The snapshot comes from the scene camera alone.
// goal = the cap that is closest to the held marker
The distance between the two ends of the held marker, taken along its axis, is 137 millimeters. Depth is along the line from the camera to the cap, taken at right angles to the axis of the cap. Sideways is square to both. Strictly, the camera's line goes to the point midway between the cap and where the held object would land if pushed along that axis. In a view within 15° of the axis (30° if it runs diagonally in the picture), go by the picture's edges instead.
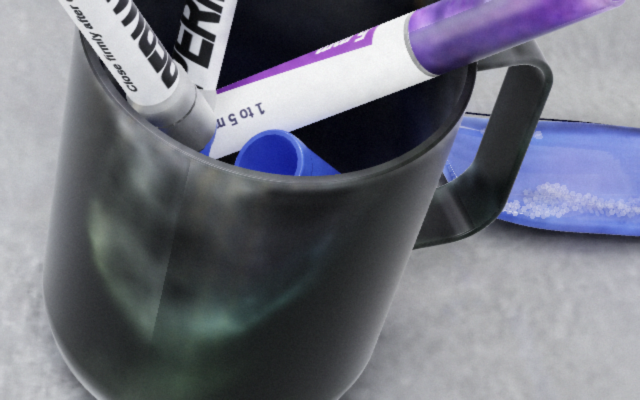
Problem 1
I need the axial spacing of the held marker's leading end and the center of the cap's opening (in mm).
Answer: 23
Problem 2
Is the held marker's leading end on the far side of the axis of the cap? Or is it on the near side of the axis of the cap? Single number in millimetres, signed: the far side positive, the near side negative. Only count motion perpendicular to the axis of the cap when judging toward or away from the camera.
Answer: 0
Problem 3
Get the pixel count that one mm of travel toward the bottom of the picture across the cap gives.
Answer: 4.7
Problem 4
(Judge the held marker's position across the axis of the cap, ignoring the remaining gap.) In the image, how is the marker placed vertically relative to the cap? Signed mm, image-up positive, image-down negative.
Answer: -5 mm
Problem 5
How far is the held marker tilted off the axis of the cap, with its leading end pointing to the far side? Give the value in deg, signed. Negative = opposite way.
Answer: 0
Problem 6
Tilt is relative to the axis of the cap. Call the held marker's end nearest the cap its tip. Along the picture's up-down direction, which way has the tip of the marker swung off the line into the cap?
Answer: Downward
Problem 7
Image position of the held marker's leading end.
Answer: (200, 147)
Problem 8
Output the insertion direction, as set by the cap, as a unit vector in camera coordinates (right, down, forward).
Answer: [0.44, 0.32, 0.84]
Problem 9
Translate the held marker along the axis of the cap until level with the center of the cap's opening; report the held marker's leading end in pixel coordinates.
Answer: (253, 185)
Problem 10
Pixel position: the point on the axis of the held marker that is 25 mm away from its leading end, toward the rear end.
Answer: (155, 85)
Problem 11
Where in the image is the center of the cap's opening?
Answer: (268, 165)
